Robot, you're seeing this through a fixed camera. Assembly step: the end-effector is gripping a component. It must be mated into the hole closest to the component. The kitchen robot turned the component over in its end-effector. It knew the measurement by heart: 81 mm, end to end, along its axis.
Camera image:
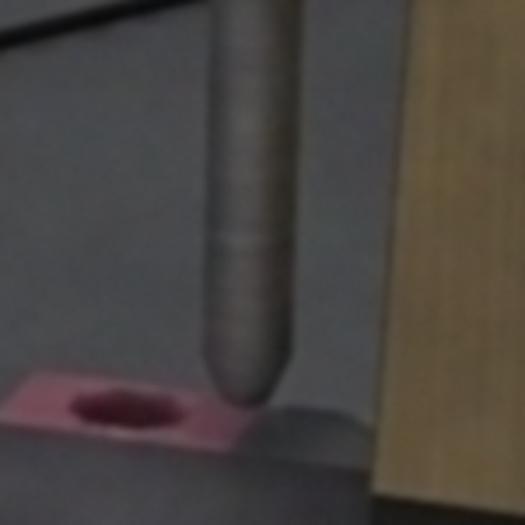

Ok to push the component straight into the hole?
Not yet. Swing the component's rear end 2 deg right and 7 deg to the far side, pivoting on its bottom. Shift the component 7.6 mm left and 3.6 mm to the far side. Then guide it straight in.
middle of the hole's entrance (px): (129, 410)
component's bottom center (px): (245, 400)
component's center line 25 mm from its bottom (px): (255, 46)
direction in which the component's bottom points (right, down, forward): [-0.03, 0.91, 0.41]
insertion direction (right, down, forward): [-0.07, 0.95, 0.29]
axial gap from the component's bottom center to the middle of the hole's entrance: 2.4 mm
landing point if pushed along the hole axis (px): (243, 435)
